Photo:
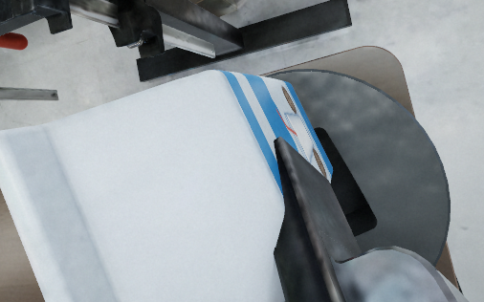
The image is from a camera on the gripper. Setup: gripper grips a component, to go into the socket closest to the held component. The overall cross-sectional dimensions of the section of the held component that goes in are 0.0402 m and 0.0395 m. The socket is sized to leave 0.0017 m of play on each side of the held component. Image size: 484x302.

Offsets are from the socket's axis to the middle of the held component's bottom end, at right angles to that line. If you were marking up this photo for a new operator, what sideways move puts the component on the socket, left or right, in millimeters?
Right, 13.0 mm
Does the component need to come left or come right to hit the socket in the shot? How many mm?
Right, 13.0 mm
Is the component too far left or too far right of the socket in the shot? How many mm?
Left, 13.0 mm
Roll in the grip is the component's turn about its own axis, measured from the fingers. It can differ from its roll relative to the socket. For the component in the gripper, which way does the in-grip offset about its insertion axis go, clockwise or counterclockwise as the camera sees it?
clockwise
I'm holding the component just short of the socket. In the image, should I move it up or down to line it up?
down
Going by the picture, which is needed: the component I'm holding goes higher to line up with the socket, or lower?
lower
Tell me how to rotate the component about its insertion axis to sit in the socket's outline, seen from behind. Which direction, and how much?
Counterclockwise, 4 degrees
